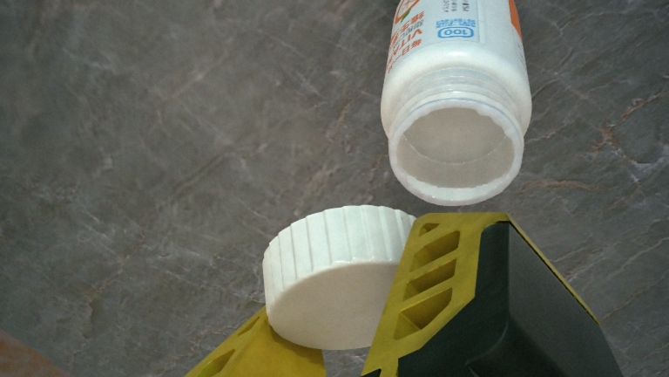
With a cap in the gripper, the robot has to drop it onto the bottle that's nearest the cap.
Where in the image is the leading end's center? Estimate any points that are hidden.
(348, 257)
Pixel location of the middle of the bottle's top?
(454, 156)
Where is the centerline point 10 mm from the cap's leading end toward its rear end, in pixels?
(353, 292)
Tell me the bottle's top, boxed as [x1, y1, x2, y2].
[388, 100, 522, 207]
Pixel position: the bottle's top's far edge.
(447, 207)
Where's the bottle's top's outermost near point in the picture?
(462, 99)
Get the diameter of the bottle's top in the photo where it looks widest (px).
134 px
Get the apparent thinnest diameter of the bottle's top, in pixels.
107 px
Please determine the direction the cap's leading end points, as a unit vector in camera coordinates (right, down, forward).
[-0.12, -0.77, 0.62]
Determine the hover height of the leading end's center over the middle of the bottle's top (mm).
33.4 mm
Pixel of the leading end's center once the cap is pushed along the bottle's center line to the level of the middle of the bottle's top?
(362, 173)
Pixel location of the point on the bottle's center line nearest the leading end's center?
(454, 242)
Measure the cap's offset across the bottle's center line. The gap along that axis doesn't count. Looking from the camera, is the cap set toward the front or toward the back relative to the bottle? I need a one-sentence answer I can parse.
It is set toward the back.
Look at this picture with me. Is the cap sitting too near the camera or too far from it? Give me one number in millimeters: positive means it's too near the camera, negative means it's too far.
-8.4 mm
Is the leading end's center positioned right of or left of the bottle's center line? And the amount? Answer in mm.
left, 24.9 mm
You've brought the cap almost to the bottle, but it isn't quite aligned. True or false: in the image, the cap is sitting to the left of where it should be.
True
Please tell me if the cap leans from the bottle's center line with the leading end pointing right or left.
left
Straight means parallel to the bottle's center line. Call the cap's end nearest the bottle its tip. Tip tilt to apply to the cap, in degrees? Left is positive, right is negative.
-15°
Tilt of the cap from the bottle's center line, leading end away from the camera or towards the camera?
towards
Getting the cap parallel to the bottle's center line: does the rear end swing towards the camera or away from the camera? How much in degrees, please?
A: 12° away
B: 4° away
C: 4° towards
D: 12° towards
D
